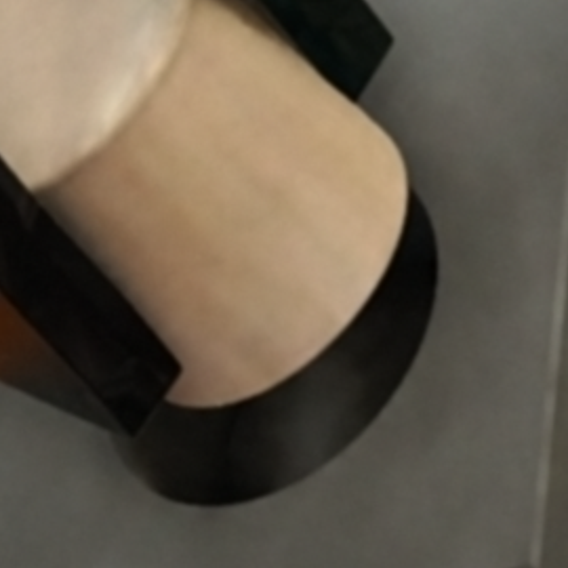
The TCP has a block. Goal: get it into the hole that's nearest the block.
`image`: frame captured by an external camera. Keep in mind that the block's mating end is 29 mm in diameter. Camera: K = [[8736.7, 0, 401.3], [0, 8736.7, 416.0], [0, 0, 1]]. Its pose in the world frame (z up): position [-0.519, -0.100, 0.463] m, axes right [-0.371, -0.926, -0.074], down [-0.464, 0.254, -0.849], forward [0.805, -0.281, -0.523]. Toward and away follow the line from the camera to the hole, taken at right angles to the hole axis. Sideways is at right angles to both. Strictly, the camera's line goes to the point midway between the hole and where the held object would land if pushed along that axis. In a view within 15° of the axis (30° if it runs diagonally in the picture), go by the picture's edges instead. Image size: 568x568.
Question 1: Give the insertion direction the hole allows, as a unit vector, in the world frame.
[0.13, -0.57, -0.81]
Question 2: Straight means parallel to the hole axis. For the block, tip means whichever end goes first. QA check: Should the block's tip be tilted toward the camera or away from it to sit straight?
The tip should be tilted 8° away from the camera.
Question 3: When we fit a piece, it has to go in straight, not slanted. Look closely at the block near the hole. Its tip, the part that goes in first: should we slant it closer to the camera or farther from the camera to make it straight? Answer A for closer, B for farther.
B
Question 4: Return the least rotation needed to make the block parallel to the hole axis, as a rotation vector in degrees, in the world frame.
[0, -7, 5]
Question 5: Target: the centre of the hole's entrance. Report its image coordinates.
(269, 328)
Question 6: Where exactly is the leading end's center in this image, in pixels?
(272, 265)
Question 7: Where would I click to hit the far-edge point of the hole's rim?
(169, 238)
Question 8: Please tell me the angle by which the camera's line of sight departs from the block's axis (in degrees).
56
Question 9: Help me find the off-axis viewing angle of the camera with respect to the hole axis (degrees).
47
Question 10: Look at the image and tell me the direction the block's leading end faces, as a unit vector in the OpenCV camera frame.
[0.60, 0.55, 0.58]
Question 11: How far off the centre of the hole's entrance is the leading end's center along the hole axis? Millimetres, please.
2.7 mm
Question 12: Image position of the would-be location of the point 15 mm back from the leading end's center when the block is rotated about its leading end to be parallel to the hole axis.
(171, 174)
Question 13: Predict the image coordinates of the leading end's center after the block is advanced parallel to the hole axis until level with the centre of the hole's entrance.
(290, 281)
